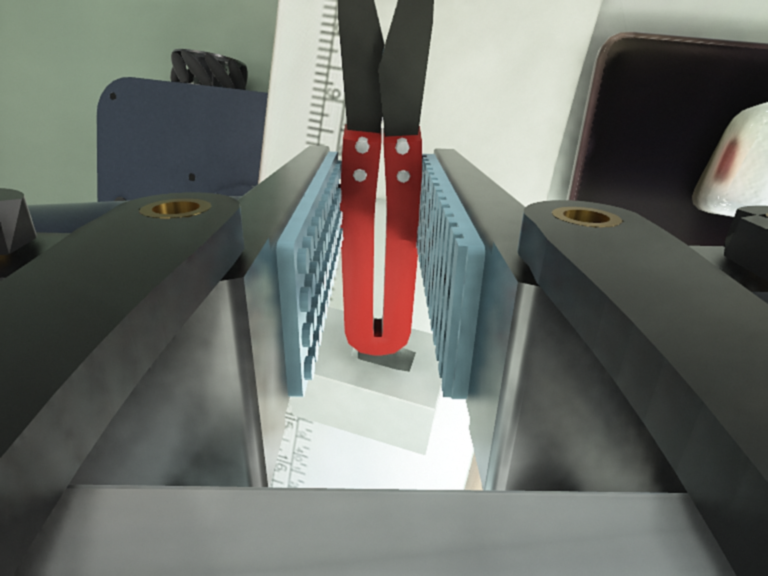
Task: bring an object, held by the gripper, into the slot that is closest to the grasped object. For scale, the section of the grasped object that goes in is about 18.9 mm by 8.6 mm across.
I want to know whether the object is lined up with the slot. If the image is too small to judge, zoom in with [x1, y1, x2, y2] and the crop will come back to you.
[200, 110, 570, 480]
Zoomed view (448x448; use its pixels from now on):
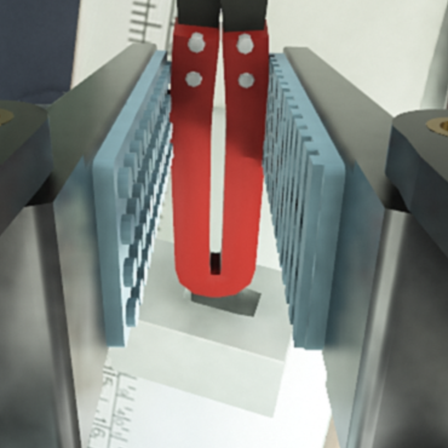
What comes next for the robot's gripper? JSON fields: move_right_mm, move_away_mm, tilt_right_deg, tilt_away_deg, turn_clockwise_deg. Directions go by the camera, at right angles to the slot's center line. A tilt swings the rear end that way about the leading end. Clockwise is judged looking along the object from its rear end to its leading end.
{"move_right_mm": 2.0, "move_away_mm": 3.7, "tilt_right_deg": 2, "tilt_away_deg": 0, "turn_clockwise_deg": 17}
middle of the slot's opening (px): (221, 295)
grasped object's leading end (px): (214, 285)
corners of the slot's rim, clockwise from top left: (192, 273), (262, 292), (253, 318), (180, 298)
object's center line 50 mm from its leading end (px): (219, 111)
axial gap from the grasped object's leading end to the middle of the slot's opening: 7.7 mm
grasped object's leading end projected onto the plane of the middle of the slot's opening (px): (213, 305)
